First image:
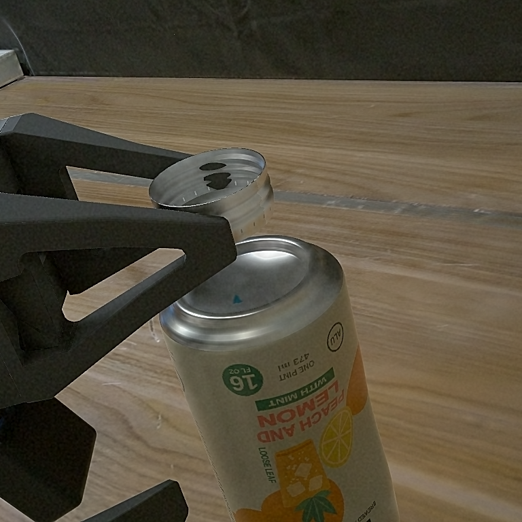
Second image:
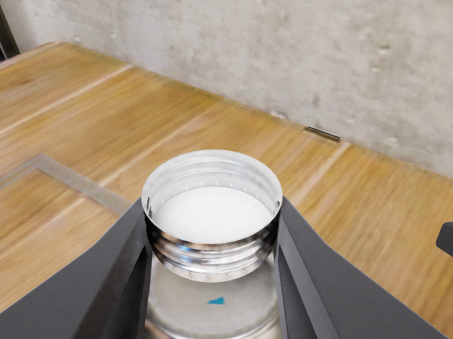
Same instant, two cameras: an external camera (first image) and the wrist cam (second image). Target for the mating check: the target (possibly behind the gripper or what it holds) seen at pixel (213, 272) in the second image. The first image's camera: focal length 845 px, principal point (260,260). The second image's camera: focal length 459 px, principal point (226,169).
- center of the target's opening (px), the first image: (244,273)
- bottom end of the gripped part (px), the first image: (220,221)
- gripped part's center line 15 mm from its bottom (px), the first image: (208,181)
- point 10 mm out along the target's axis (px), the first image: (237,248)
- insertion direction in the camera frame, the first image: [0.23, 0.84, 0.49]
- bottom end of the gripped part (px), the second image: (213,233)
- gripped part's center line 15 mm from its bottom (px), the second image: (212,196)
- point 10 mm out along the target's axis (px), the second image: (212,252)
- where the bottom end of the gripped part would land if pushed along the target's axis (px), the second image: (215,278)
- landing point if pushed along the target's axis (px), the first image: (236,275)

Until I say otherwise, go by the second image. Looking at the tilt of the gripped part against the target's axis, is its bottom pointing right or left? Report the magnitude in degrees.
left, 1 degree

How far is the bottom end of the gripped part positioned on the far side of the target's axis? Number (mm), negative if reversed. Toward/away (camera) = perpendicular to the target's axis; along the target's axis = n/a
-2.7

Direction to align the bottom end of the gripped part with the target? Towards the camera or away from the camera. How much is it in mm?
away, 2.7 mm

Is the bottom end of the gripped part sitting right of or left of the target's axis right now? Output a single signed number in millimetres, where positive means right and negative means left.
0.6

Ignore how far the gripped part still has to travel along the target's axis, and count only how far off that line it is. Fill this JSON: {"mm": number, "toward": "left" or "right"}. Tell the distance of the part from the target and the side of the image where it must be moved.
{"mm": 0.6, "toward": "left"}

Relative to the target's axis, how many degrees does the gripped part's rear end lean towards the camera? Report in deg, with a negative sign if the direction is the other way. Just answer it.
0
